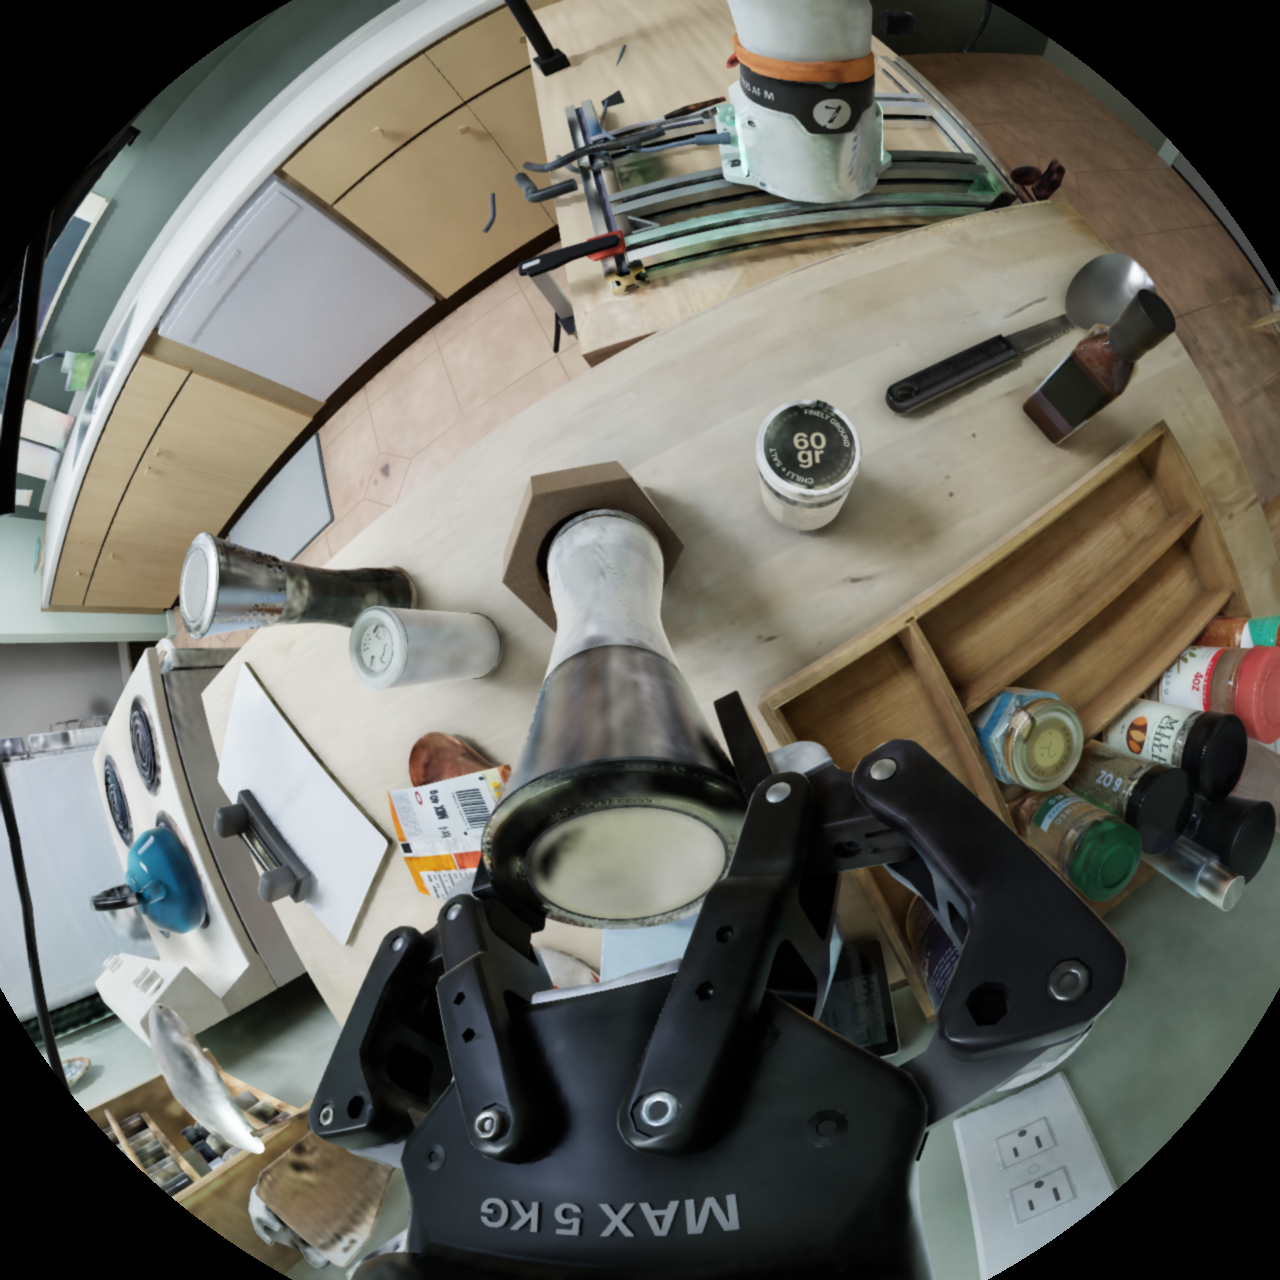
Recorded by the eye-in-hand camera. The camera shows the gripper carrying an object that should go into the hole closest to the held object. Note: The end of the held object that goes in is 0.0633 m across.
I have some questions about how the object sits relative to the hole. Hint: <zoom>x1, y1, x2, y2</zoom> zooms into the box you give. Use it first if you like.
<zoom>430, 320, 1040, 930</zoom>
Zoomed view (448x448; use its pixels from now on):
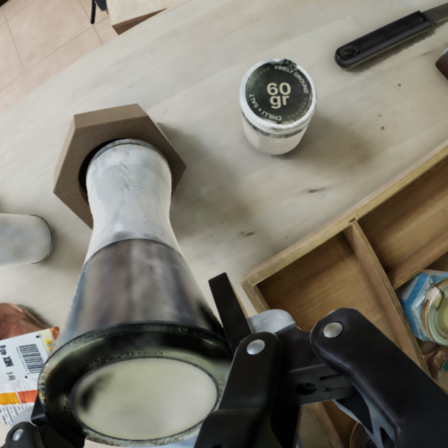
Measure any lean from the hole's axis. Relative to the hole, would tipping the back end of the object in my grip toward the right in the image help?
Yes
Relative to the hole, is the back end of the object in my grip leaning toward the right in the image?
No
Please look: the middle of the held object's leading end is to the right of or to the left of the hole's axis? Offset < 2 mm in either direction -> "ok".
right
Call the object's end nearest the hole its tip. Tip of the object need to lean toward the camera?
Yes
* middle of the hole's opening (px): [120, 178]
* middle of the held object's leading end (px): [128, 180]
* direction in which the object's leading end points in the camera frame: [-0.08, -0.48, 0.87]
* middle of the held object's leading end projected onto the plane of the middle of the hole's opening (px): [127, 177]
